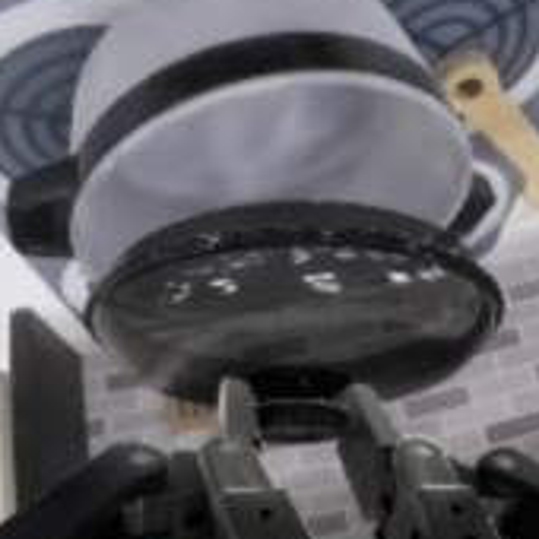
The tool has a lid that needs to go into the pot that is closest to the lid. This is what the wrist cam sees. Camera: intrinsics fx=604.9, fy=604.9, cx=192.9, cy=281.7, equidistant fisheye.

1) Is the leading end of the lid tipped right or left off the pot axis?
Right

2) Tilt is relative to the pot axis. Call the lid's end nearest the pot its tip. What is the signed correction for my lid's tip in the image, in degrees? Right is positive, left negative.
-11°

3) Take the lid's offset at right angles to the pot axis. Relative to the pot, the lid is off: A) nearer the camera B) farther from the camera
B

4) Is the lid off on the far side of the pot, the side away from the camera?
Yes
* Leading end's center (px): (294, 304)
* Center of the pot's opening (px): (280, 229)
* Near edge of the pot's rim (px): (245, 96)
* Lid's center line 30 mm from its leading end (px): (295, 403)
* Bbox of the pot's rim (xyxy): [82, 85, 464, 316]
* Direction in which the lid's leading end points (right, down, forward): [0.05, -0.90, 0.44]
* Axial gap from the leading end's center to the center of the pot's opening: 21.9 mm
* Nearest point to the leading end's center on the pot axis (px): (296, 294)
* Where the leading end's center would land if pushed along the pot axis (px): (278, 241)
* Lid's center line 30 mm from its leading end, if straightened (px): (316, 400)
